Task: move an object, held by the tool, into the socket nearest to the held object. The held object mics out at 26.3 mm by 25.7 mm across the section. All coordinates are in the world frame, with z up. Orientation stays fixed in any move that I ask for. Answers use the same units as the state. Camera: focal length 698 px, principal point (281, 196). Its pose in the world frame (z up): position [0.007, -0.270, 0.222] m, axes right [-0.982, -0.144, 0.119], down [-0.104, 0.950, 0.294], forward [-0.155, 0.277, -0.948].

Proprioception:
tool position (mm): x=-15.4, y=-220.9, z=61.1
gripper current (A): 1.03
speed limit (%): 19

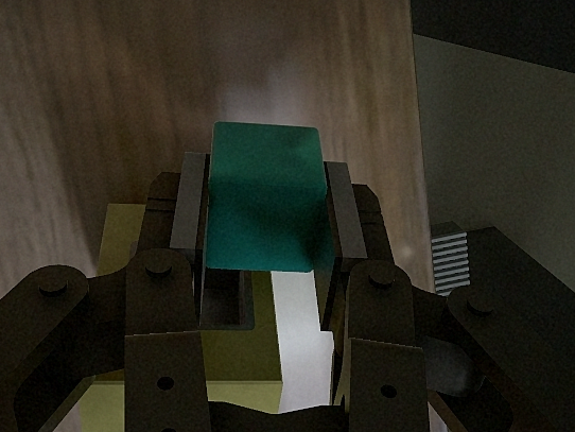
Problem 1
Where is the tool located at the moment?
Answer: x=-15.4, y=-220.9, z=61.1
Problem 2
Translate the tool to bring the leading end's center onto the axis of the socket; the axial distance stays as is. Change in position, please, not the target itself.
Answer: x=16.8, y=3.2, z=5.1
